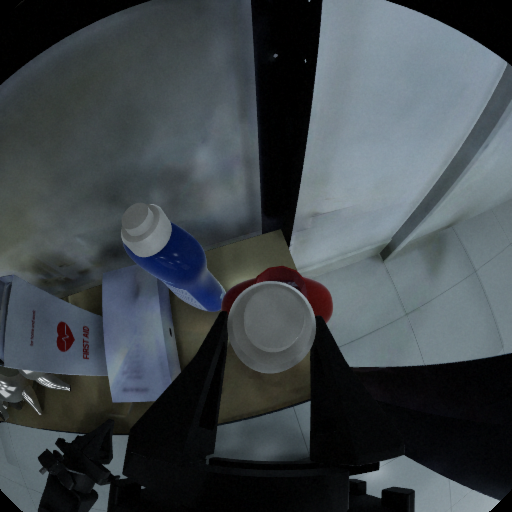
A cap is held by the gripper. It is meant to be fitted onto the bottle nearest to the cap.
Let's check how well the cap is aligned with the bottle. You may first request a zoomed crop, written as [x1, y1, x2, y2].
[110, 200, 360, 450]
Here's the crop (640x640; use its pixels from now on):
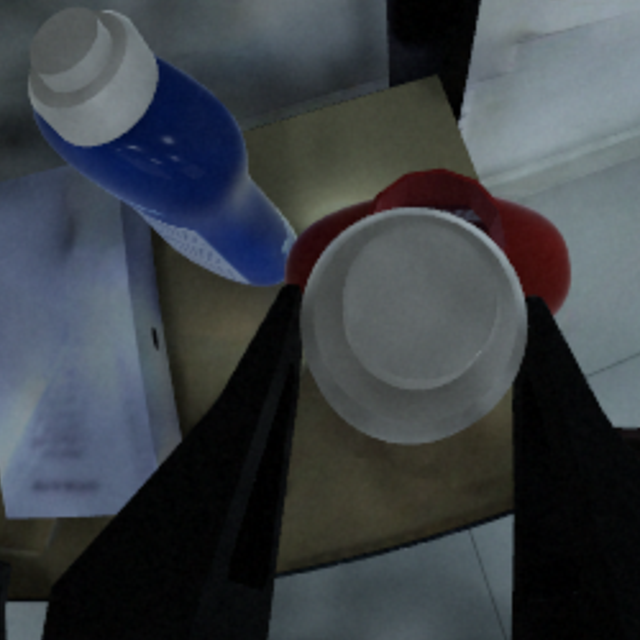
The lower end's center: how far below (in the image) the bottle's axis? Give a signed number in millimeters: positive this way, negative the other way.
29.8
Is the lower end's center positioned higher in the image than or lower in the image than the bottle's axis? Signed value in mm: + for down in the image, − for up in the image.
29.8
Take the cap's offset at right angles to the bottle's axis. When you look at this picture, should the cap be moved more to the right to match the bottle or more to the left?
right
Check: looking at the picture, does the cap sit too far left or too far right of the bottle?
Too far left
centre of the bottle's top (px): (436, 237)
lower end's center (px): (409, 336)
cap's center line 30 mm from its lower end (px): (418, 303)
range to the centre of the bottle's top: 16.6 cm
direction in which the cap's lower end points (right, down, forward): [0.01, 0.49, 0.87]
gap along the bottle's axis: 25.6 mm
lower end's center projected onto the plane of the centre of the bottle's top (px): (408, 347)
